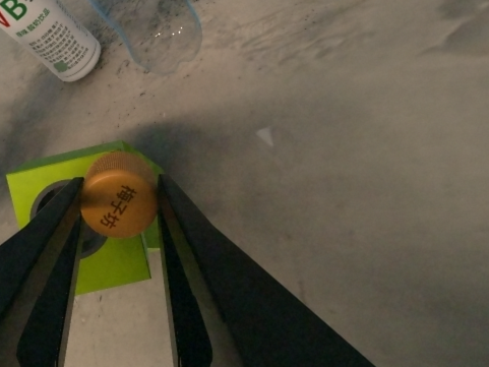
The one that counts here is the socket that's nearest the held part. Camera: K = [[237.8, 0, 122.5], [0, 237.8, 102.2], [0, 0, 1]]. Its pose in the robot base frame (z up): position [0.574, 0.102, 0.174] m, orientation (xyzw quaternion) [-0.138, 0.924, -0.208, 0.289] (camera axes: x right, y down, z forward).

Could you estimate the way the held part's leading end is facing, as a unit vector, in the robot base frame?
[0.59, -0.52, -0.61]

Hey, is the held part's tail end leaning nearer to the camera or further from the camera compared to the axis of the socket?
further

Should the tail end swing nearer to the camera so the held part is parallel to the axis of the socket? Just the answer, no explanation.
yes

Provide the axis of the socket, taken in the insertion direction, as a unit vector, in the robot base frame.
[0.59, -0.33, -0.74]

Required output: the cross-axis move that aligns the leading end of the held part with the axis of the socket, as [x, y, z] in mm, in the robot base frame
[16.2, 26.0, 1.2]

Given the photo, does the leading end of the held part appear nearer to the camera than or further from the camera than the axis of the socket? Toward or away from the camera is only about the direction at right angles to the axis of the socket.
nearer

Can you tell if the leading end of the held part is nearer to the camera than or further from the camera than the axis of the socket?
nearer

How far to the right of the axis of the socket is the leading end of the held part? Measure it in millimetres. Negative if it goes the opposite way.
16

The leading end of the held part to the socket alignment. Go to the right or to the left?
left

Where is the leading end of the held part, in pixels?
(120, 183)

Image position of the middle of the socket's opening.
(70, 219)

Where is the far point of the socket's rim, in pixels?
(60, 253)

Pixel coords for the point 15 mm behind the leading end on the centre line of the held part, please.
(118, 207)

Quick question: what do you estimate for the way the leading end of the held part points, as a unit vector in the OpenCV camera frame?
[0.02, -0.25, 0.97]

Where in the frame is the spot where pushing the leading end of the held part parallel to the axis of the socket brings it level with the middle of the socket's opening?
(120, 177)
